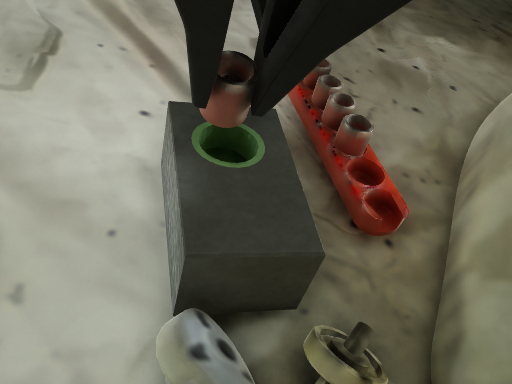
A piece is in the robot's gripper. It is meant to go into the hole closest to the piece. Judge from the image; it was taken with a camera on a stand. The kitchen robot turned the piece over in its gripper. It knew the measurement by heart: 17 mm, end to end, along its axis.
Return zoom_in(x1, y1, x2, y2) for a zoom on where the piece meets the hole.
zoom_in(130, 40, 320, 230)
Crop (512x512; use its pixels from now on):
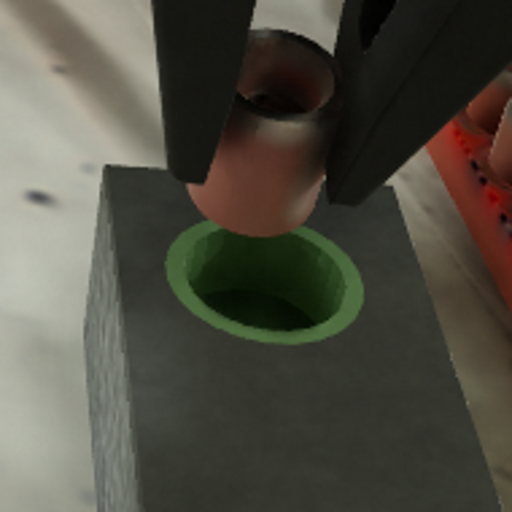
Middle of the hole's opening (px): [266, 276]
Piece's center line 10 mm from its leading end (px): [270, 121]
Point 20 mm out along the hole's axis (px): [302, 127]
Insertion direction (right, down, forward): [-0.22, 0.68, 0.70]
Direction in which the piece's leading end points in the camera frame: [-0.24, 0.51, 0.83]
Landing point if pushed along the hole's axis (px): [235, 259]
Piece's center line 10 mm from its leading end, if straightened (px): [268, 107]
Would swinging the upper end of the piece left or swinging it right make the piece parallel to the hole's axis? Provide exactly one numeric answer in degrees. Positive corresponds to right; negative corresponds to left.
-3
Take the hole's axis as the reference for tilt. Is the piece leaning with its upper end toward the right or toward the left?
Its upper end is leaning toward the right.
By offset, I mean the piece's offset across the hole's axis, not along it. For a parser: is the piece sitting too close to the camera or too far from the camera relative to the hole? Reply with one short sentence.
It is too far from the camera.
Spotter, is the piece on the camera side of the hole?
No
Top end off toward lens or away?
toward
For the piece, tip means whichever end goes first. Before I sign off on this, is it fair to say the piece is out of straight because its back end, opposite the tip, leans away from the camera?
No
